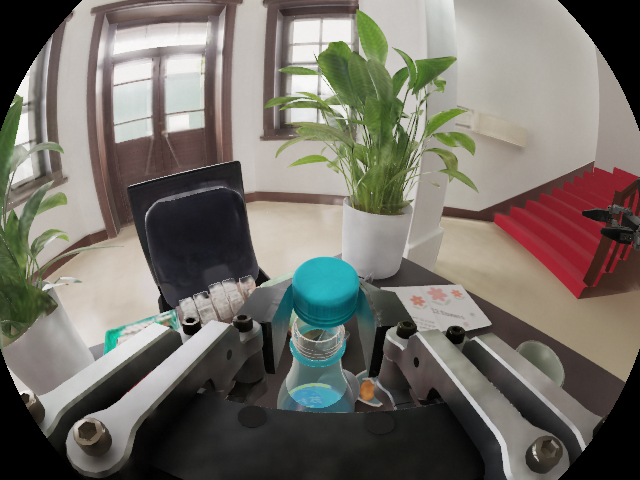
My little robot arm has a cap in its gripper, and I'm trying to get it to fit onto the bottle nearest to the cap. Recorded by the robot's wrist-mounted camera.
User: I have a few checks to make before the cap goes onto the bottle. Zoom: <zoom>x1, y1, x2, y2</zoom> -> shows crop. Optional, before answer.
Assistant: <zoom>240, 250, 370, 380</zoom>
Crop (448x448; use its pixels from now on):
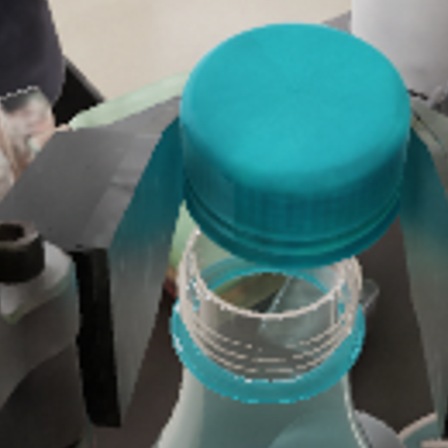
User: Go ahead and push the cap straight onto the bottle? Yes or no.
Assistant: No. Tilt the cap's upper end 11° to the far side, pivoting on its bottom. Shift the cap 2.8 mm left and 8.8 mm to the near side. Then push it straight on.
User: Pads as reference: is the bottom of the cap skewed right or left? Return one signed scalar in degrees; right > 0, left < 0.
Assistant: 0
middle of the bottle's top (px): [269, 256]
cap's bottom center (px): [293, 175]
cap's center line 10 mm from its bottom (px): [295, 130]
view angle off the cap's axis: 37°
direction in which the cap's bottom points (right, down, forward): [-0.01, 0.79, 0.61]
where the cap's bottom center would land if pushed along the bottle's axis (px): [291, 213]
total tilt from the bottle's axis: 11°
